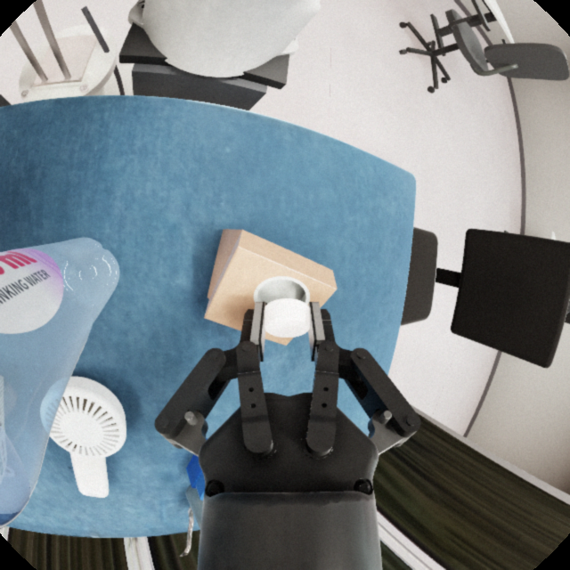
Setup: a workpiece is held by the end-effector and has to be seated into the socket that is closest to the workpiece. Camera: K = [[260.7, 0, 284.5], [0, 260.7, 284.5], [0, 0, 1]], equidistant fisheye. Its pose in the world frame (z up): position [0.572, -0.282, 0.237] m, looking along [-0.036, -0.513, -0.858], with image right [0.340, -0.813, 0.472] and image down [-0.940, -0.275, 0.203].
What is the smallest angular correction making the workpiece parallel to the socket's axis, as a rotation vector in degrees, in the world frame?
[-4, 13, -6]

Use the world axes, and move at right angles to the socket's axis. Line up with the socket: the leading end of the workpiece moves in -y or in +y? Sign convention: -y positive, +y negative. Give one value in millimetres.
-1.3

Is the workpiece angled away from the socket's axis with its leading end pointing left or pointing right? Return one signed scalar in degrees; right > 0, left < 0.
+1

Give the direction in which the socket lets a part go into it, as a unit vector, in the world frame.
[0.58, -0.20, -0.79]

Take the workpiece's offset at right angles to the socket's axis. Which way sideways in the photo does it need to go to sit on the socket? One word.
left

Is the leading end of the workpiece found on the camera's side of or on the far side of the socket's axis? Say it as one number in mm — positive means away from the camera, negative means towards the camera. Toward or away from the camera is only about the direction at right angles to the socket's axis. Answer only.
-3.3

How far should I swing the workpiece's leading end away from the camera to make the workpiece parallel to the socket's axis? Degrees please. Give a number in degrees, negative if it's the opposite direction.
+15

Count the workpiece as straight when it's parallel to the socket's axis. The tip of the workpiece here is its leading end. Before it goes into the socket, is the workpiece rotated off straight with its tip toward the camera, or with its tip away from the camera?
It's rotated with its tip toward the camera.

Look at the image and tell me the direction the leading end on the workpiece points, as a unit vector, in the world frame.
[0.76, -0.07, -0.65]
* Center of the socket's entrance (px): (281, 298)
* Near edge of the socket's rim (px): (281, 279)
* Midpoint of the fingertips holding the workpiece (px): (287, 317)
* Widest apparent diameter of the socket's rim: 49 px
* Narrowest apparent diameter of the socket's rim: 35 px
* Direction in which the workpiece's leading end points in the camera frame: [0.01, -0.82, 0.57]
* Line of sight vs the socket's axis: 44 deg
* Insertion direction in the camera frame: [-0.01, -0.65, 0.76]
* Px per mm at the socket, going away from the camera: 1.0
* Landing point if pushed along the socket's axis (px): (286, 295)
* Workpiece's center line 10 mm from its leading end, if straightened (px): (287, 320)
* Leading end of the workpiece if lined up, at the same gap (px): (281, 313)
